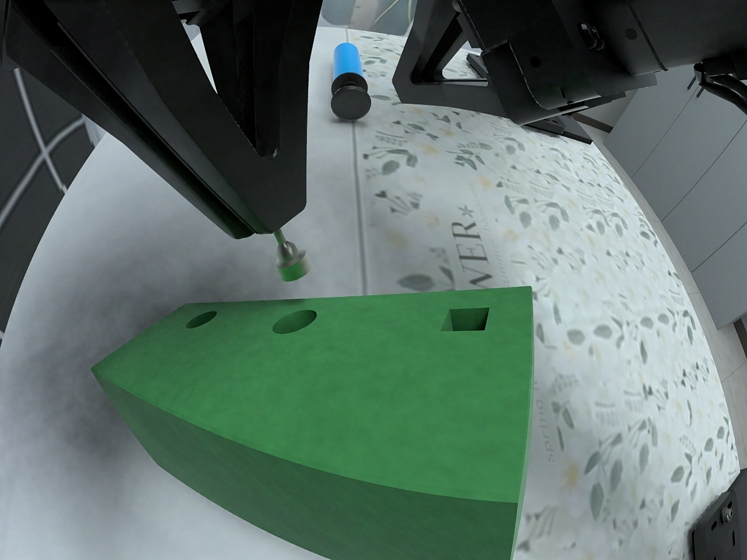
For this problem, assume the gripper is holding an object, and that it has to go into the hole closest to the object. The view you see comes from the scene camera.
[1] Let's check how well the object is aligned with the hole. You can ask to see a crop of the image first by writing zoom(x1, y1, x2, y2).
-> zoom(210, 190, 400, 380)
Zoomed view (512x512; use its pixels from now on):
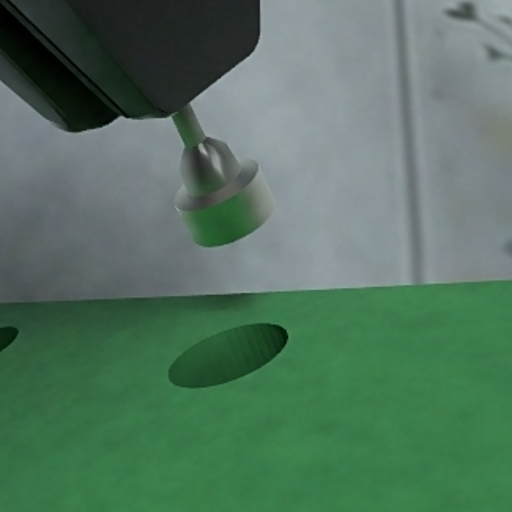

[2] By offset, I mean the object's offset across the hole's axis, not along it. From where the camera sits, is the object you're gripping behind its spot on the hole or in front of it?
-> Behind

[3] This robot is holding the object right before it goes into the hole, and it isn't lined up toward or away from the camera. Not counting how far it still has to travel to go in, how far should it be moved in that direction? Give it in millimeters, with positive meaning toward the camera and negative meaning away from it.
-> +8 mm

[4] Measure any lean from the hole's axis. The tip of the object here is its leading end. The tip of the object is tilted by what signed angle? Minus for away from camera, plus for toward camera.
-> -11°

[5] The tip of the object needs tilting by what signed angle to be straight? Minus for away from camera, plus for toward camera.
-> +11°

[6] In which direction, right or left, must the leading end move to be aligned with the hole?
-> left

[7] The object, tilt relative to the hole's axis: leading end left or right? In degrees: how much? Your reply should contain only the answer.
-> right, 7 deg

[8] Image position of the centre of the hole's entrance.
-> (227, 354)

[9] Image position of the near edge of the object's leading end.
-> (242, 238)

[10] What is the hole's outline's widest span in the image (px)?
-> 127 px

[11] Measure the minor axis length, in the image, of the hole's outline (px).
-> 49 px

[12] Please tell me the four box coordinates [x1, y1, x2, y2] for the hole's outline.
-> [168, 323, 288, 388]

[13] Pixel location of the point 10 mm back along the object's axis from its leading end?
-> (188, 127)

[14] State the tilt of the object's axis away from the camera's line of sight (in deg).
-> 64 deg

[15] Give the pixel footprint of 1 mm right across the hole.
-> 11.5

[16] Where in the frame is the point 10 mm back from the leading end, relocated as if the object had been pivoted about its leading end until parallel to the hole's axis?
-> (199, 116)

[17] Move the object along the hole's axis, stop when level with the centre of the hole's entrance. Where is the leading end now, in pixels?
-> (263, 305)

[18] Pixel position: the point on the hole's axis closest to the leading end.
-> (192, 261)
